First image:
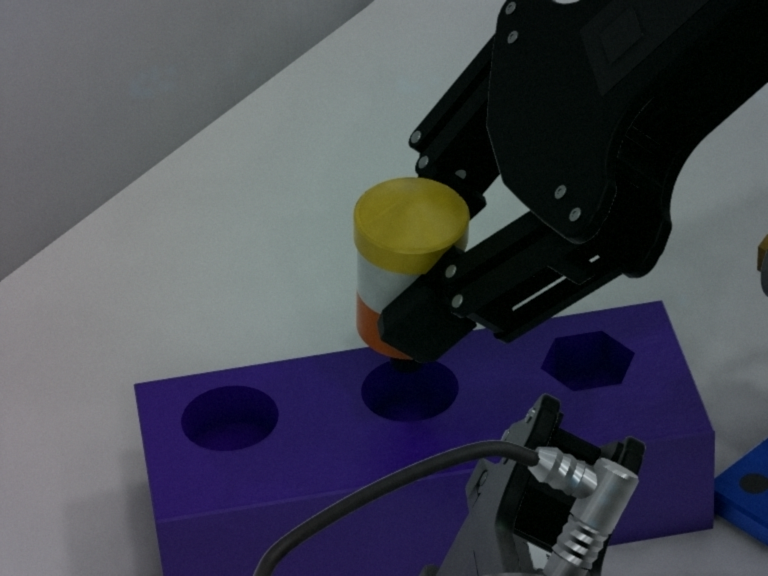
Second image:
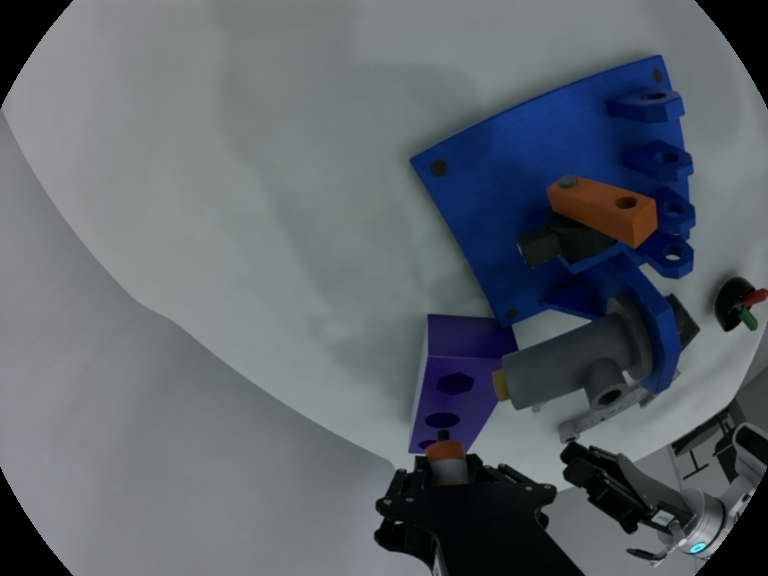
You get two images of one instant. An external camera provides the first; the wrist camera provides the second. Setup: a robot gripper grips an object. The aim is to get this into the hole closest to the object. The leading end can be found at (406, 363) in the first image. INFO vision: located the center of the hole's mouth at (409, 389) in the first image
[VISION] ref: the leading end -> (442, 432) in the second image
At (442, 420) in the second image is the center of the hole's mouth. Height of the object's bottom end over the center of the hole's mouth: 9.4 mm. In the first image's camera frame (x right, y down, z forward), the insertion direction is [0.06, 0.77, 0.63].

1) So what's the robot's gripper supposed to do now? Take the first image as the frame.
Tilt the object's rear end 4° left and 4° away from the camera, pivoting on its leading end. Then guide it straight in.
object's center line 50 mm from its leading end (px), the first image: (411, 219)
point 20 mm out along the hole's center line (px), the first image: (405, 331)
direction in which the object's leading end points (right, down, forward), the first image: [-0.02, 0.74, 0.68]
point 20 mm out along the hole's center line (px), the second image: (442, 445)
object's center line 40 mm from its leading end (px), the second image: (447, 482)
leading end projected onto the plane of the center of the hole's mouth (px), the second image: (442, 421)
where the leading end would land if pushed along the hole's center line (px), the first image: (408, 389)

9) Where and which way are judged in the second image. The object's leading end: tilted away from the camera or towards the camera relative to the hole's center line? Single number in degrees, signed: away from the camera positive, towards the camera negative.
3

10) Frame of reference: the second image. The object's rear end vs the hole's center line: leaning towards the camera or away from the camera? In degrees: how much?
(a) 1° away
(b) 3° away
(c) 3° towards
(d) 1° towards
c
